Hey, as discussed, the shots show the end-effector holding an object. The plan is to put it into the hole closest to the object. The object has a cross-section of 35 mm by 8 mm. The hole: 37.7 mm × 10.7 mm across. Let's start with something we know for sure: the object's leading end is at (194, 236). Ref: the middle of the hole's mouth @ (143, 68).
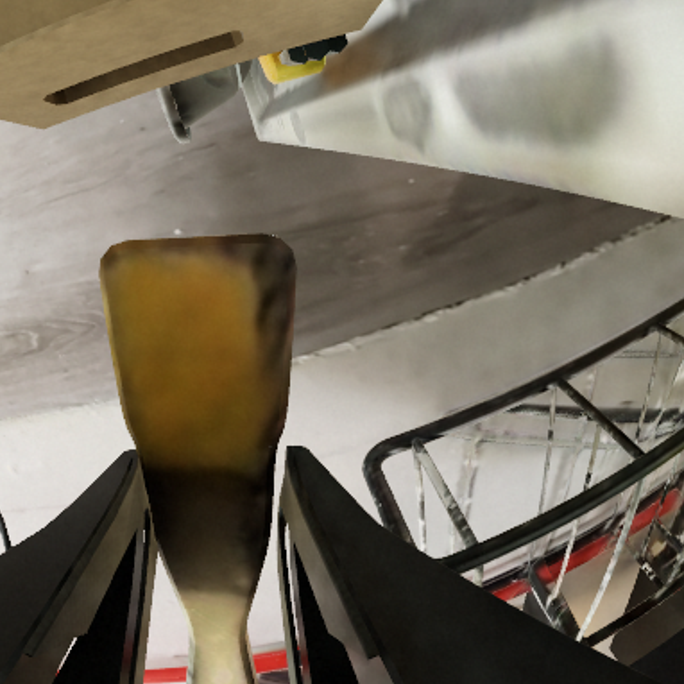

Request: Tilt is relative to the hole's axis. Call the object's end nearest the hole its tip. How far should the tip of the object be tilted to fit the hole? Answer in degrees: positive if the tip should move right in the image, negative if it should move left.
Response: -13°
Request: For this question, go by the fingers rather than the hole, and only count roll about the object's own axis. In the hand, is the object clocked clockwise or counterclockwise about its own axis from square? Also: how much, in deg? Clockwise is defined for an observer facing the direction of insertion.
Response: counterclockwise, 5°
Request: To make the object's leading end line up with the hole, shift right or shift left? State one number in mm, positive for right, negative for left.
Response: 0
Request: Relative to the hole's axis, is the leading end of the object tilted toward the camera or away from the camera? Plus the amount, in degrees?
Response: away, 3°
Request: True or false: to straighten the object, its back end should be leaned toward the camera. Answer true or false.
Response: false
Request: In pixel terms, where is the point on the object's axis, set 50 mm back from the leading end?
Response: (211, 490)
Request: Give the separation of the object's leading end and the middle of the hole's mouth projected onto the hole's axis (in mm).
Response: 32 mm
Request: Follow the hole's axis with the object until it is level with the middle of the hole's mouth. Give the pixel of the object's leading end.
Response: (143, 68)
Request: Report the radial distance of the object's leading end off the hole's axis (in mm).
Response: 0 mm
